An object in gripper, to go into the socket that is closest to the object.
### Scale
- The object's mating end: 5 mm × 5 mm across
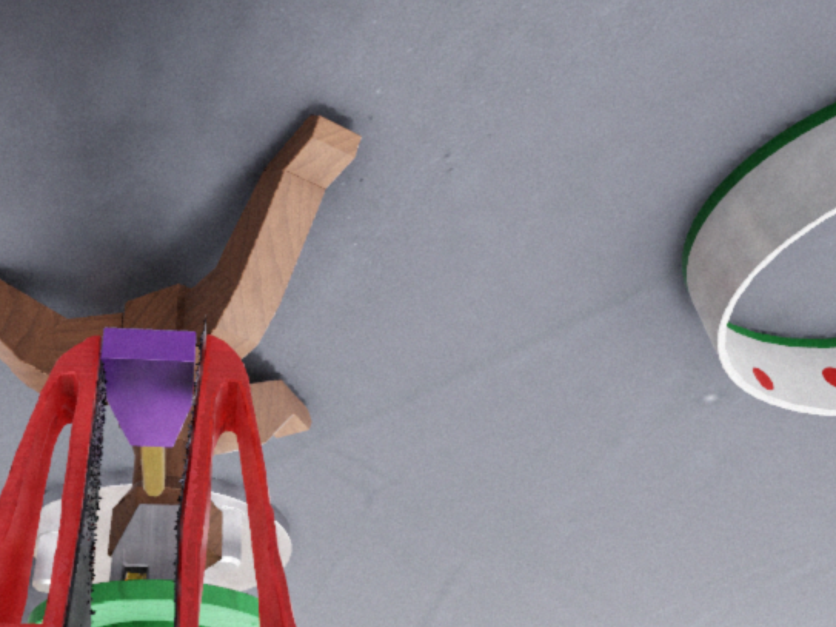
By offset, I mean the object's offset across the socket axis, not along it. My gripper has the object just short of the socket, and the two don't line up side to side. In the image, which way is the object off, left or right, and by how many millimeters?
Right, 7 mm
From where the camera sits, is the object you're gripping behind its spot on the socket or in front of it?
Behind
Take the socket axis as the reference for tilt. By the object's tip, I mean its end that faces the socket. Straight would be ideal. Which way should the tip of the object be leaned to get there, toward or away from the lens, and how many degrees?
Toward the lens, 9°
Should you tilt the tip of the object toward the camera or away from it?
toward
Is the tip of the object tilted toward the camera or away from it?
away
